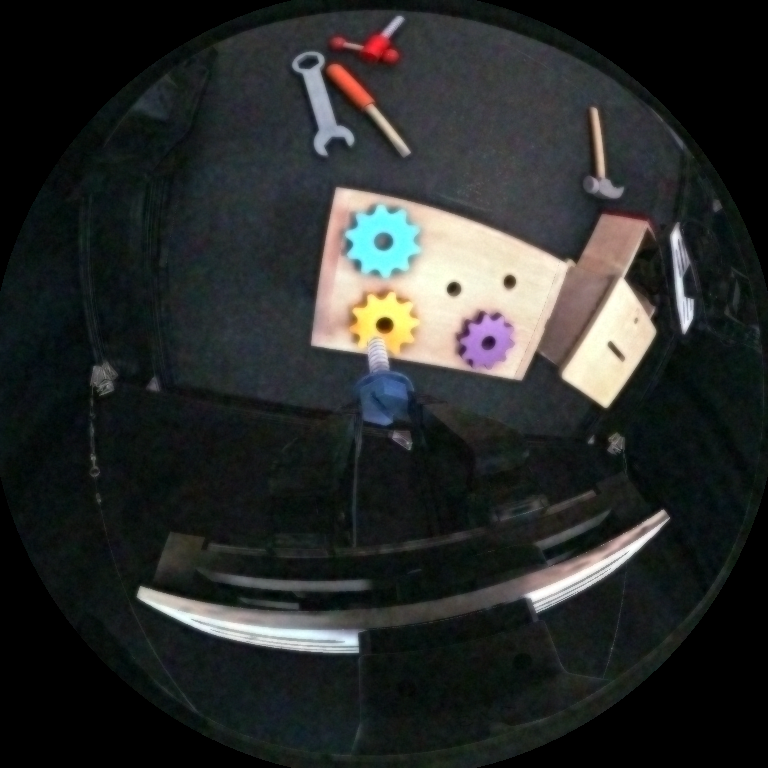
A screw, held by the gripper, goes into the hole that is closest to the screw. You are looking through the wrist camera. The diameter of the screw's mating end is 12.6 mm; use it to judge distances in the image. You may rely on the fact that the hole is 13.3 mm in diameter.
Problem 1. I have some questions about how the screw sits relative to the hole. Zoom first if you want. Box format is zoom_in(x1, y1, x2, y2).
zoom_in(320, 290, 430, 400)
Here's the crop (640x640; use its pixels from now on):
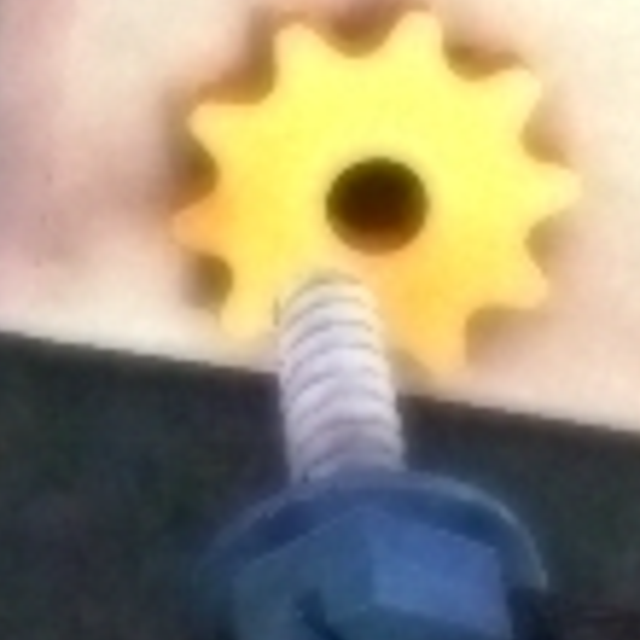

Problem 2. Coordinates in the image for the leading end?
[319, 303]

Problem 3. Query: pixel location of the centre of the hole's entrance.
[376, 207]

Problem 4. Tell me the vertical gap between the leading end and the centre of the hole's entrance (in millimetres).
24.2 mm

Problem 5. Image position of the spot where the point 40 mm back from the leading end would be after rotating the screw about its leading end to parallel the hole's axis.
[342, 473]

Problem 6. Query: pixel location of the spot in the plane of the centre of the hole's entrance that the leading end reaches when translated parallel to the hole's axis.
[310, 229]

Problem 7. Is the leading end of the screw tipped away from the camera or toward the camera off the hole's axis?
toward

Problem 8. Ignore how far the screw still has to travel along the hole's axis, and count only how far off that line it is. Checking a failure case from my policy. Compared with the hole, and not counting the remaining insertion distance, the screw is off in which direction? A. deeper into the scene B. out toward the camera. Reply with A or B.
A

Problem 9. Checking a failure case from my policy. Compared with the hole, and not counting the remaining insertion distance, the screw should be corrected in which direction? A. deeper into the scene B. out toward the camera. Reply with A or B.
B
